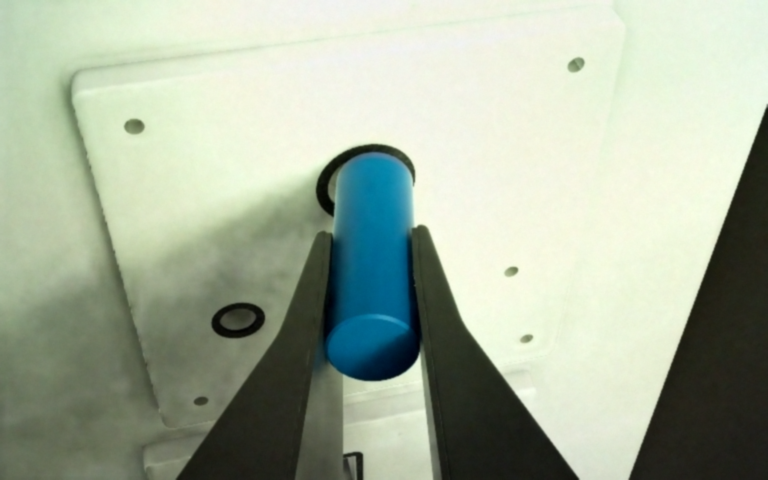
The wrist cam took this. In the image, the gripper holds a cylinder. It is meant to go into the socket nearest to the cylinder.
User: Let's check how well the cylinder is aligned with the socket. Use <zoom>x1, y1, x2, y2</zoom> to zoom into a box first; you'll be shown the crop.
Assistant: <zoom>190, 100, 570, 480</zoom>
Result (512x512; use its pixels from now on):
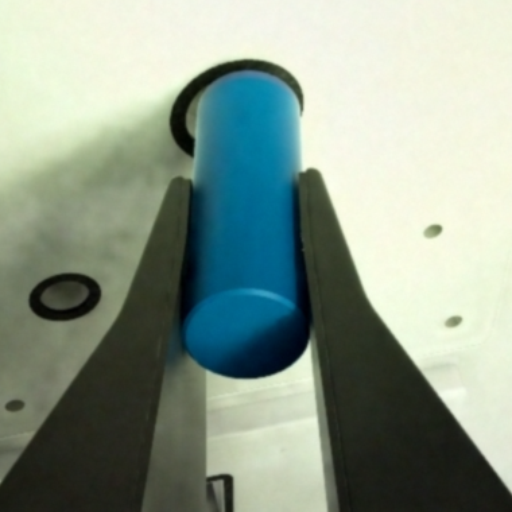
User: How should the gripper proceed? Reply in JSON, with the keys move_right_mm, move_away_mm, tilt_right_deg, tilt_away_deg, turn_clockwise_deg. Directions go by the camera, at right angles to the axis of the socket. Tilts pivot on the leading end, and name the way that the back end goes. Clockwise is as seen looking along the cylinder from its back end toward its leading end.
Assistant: {"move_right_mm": -1.8, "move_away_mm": 5.9, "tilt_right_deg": 11, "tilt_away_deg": 9, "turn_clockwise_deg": 0}
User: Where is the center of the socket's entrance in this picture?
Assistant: [237, 114]
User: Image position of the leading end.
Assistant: [248, 111]
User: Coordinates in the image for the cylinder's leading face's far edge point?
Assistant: [260, 151]
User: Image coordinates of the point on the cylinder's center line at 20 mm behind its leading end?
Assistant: [248, 192]
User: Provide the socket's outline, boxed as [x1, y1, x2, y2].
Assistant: [186, 72, 288, 153]
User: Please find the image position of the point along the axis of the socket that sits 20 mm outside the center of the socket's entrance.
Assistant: [266, 199]
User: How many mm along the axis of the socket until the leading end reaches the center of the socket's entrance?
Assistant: 6.7 mm
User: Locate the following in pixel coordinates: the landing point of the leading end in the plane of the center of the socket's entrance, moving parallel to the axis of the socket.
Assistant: [239, 84]
